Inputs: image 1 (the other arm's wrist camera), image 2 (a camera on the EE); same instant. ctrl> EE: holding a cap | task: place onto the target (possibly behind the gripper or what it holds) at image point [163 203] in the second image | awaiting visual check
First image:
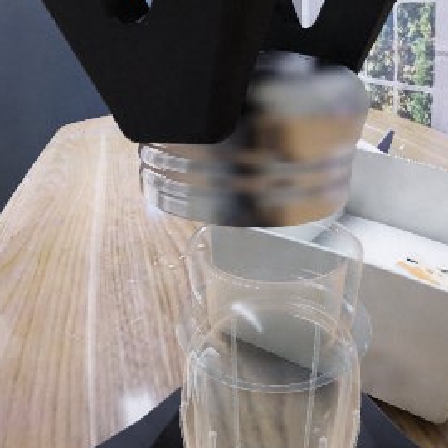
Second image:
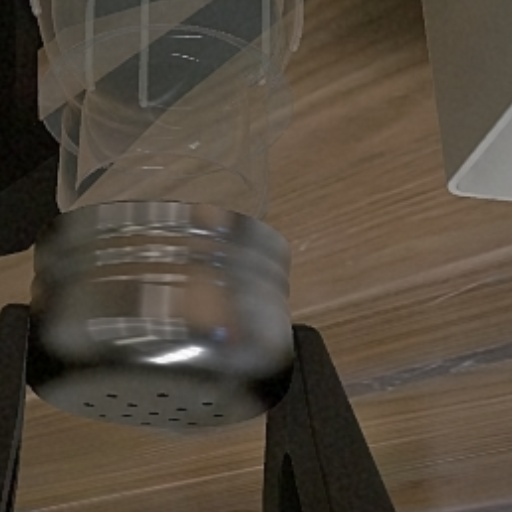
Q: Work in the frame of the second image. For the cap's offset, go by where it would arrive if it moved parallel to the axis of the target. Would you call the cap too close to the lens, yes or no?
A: Yes

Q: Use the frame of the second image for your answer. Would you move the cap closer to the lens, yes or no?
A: No

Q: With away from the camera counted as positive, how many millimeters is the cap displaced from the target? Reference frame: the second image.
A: -5 mm

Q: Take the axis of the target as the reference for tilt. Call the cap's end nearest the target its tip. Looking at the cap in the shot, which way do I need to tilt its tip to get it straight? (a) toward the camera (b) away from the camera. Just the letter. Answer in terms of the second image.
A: b

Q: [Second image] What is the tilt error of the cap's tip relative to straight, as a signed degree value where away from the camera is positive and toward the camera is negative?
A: -6°
